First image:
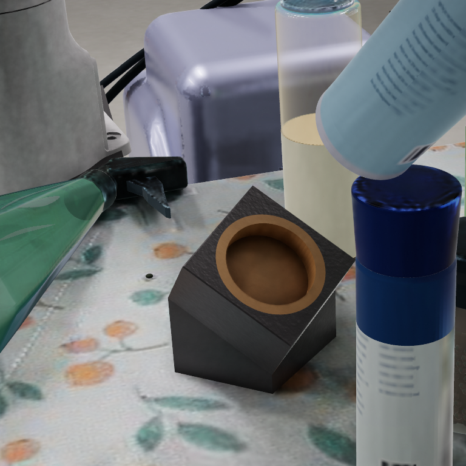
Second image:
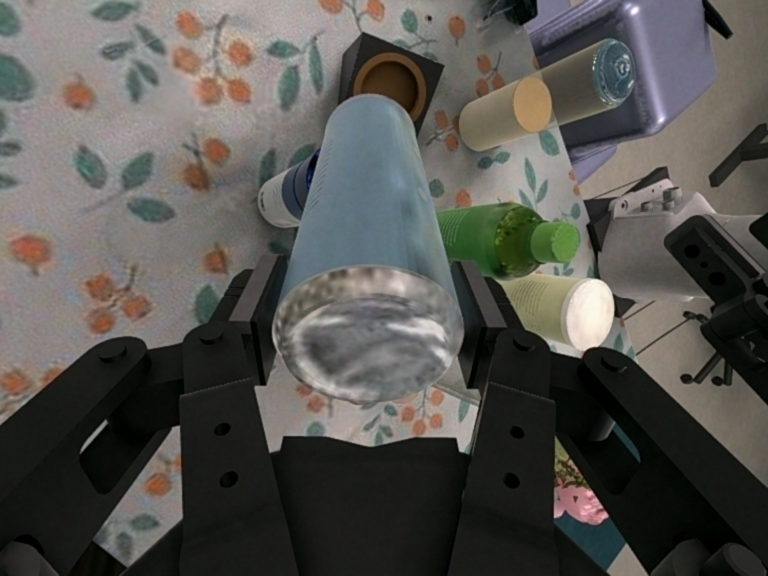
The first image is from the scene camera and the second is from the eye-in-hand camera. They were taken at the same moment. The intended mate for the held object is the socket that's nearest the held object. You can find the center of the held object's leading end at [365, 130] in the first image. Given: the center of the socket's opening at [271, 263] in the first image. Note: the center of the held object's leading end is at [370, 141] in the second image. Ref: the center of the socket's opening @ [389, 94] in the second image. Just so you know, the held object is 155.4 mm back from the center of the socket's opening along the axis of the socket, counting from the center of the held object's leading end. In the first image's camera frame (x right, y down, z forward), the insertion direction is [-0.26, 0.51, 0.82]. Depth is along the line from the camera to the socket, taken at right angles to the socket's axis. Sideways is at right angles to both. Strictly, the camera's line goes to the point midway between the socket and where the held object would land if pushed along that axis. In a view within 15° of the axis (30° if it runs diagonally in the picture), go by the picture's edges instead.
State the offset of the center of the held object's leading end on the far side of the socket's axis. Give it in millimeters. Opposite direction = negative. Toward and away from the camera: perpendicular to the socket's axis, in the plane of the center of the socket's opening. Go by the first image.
-17.8
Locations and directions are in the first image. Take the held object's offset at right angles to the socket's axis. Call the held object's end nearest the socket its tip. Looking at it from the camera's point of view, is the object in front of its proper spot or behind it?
front
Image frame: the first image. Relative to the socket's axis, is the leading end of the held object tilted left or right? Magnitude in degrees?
left, 8 deg
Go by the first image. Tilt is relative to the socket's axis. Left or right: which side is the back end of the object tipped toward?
Right
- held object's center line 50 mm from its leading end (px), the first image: [423, 69]
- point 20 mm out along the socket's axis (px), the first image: [281, 245]
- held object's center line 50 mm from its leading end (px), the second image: [370, 184]
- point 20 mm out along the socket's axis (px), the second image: [391, 98]
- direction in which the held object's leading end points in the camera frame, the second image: [-0.02, -0.67, 0.74]
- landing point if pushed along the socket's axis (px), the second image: [368, 98]
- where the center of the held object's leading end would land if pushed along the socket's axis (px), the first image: [268, 292]
